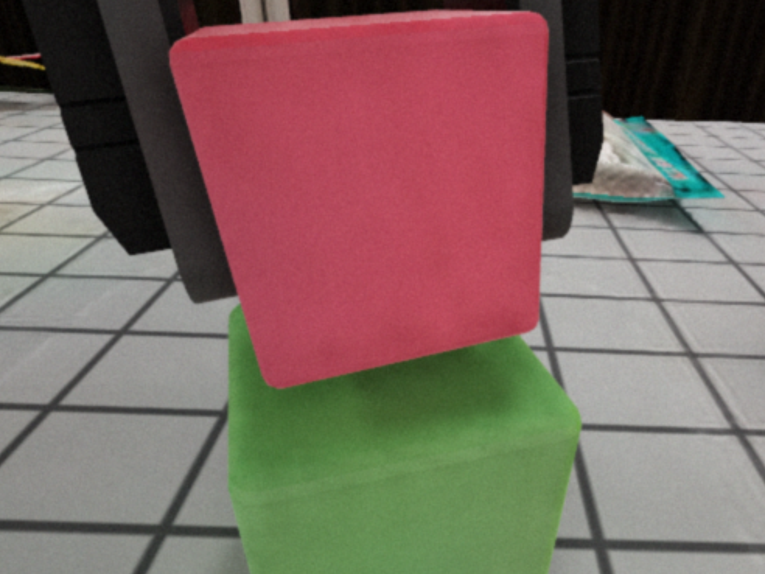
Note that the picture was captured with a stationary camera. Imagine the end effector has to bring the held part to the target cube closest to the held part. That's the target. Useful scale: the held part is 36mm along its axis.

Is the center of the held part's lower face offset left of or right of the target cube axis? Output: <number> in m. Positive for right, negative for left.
0.000
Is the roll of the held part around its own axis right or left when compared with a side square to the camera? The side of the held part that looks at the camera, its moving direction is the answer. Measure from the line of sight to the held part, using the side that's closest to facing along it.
Right
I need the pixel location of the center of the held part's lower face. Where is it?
(382, 301)
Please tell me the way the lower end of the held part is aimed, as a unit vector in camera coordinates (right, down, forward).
[0.06, 0.84, 0.54]
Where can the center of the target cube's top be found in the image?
(386, 347)
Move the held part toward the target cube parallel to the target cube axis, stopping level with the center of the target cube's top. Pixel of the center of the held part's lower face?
(384, 356)
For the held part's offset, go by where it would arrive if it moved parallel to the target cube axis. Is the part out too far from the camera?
No
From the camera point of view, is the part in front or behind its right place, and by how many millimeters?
In front, 3 mm
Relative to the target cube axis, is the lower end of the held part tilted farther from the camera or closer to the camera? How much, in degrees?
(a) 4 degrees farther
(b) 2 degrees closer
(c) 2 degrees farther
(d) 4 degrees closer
b
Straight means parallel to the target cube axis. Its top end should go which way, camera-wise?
Toward the camera.
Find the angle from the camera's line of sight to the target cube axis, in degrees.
56 degrees
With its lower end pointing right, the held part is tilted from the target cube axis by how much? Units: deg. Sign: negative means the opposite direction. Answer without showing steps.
6
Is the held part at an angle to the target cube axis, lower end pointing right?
Yes
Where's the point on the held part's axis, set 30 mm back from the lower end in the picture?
(352, 81)
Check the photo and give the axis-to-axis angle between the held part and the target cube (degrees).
6 degrees
